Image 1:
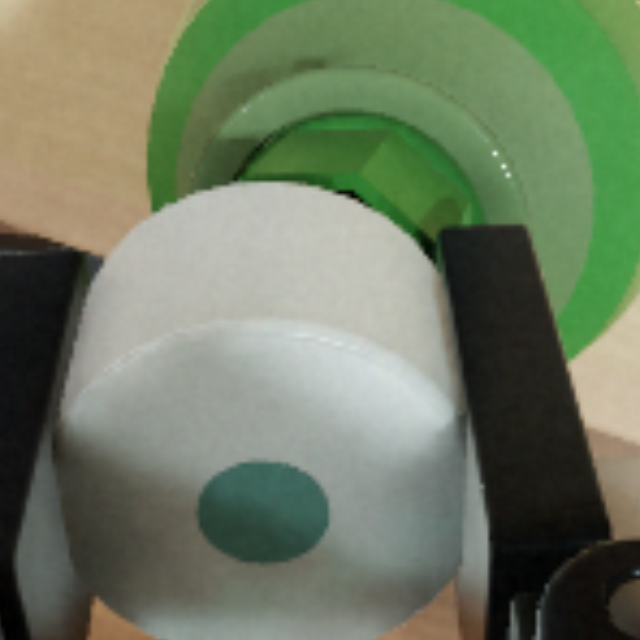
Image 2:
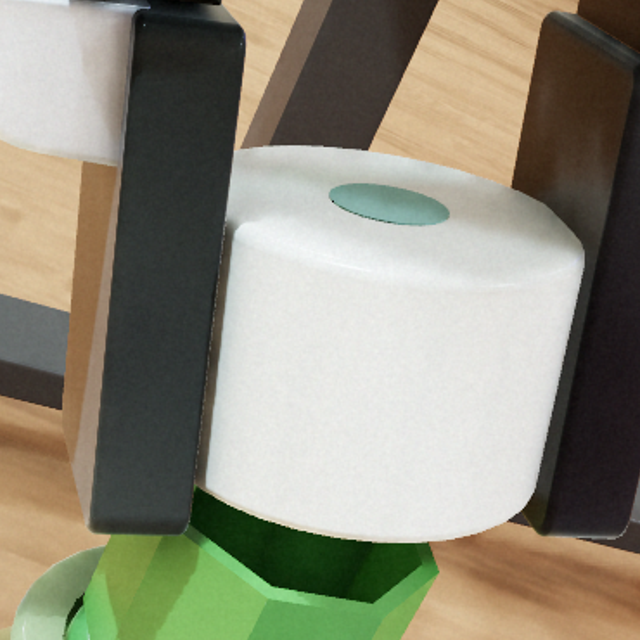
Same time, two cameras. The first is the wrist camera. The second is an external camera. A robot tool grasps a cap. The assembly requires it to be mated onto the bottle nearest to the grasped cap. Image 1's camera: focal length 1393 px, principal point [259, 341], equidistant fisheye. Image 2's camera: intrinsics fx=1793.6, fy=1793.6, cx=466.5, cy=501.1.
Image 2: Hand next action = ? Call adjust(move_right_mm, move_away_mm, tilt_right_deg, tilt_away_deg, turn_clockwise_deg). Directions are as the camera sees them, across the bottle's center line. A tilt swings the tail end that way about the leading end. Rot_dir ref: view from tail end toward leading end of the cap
adjust(-1.6, -2.3, 16, -6, 0)
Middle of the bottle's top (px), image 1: [311, 310]
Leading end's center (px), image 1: [268, 347]
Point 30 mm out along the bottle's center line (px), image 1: [209, 470]
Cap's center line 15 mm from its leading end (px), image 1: [264, 462]
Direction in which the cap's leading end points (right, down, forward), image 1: [0.02, -0.54, 0.84]
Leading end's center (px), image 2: [347, 455]
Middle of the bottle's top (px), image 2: [297, 508]
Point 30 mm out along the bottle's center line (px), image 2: [459, 191]
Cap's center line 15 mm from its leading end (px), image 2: [377, 276]
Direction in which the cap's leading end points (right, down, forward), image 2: [-0.18, 0.89, 0.43]
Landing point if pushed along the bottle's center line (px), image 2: [322, 503]
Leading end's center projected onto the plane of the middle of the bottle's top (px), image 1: [283, 325]

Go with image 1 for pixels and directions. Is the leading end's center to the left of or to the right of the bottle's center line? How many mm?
2.4 mm left

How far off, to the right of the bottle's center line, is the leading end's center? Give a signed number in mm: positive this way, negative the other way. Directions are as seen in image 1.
-2.4
